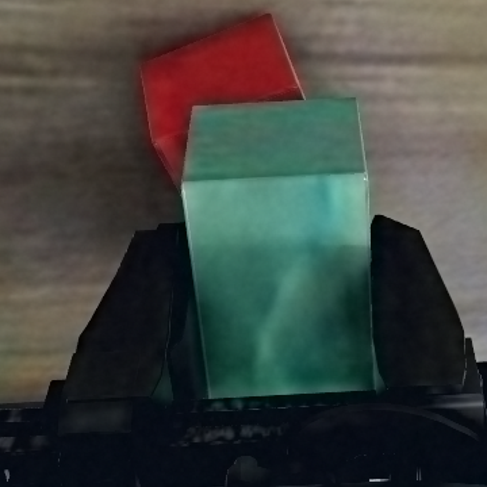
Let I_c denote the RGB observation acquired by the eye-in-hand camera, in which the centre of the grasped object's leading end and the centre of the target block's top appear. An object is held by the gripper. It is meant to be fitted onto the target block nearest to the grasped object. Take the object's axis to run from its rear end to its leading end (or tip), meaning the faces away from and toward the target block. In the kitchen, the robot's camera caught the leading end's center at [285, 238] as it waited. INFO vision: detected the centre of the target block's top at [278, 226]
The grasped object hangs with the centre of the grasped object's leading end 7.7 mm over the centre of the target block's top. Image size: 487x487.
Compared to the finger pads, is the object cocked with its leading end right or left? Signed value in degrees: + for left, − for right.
1

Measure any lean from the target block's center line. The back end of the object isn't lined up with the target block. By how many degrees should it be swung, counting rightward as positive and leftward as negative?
+8°

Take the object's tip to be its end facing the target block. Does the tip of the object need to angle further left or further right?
Further left

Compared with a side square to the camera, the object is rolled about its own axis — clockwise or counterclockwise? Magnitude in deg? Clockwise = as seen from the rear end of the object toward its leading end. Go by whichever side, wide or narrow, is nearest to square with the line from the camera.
Counterclockwise, 4°

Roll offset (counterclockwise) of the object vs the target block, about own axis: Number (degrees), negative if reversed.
-17

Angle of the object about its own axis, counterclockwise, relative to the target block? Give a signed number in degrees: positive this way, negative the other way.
-17

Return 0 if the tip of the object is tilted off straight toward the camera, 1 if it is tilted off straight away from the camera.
1

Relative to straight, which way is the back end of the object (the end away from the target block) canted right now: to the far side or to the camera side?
Camera side

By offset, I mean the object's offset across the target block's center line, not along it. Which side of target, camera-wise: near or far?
Near.

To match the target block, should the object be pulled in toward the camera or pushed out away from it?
Pushed out
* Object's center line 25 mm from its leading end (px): [286, 314]
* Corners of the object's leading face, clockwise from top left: [191, 105], [357, 95], [368, 355], [223, 364]
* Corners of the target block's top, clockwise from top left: [149, 143], [298, 82], [388, 296], [262, 347]
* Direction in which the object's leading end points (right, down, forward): [-0.03, -0.48, 0.88]
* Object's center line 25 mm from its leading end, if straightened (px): [311, 325]
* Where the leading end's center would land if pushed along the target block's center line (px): [278, 214]
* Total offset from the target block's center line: 3 mm
